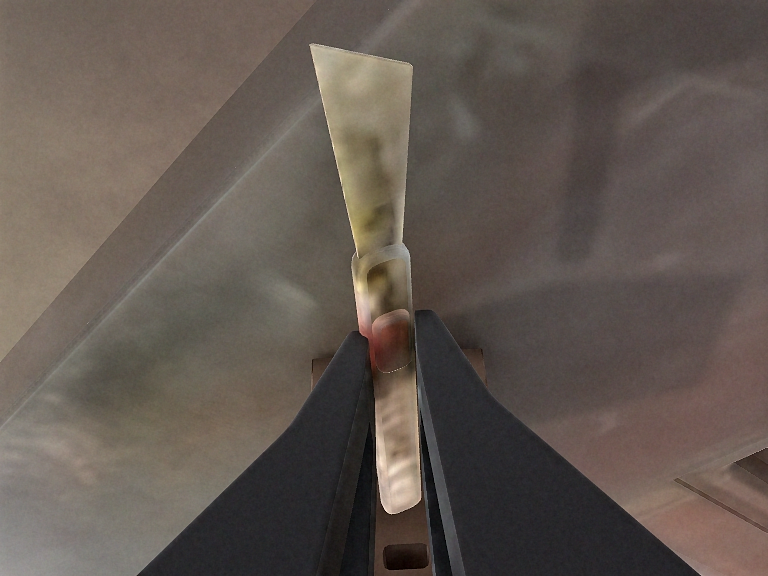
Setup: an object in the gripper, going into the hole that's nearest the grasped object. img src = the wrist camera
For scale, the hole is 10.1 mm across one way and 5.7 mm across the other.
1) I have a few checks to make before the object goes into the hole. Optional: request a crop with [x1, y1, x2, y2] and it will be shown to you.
[300, 356, 520, 576]
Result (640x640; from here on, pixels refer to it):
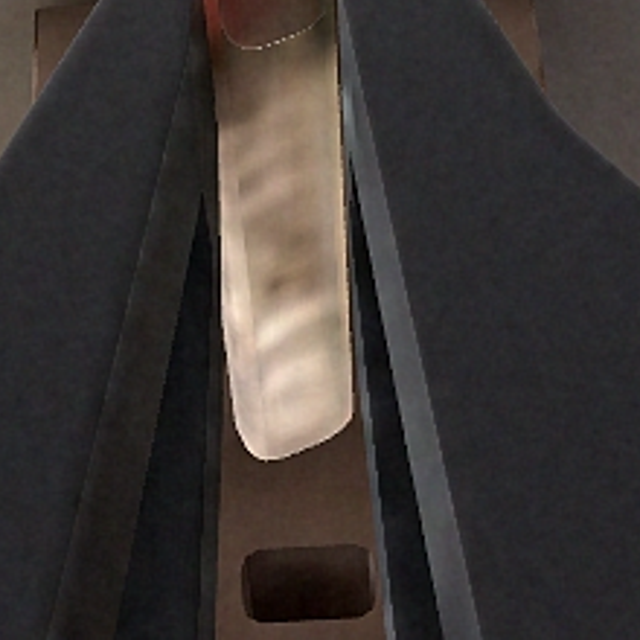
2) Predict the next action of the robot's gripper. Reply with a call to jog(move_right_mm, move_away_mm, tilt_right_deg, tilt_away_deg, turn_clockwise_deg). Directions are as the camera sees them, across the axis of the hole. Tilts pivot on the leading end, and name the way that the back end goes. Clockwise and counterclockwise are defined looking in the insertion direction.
jog(-0.1, -5.5, 0, 0, 21)
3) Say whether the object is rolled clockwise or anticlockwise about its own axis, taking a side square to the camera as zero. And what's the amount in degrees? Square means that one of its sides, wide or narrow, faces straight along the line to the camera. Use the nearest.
anticlockwise, 19°
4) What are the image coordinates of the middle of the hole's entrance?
(308,583)
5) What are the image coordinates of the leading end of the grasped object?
(296,431)
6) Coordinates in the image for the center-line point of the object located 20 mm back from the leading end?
(283,286)
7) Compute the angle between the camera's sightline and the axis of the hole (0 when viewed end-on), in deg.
24°
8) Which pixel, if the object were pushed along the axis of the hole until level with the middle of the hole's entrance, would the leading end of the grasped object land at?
(303,513)
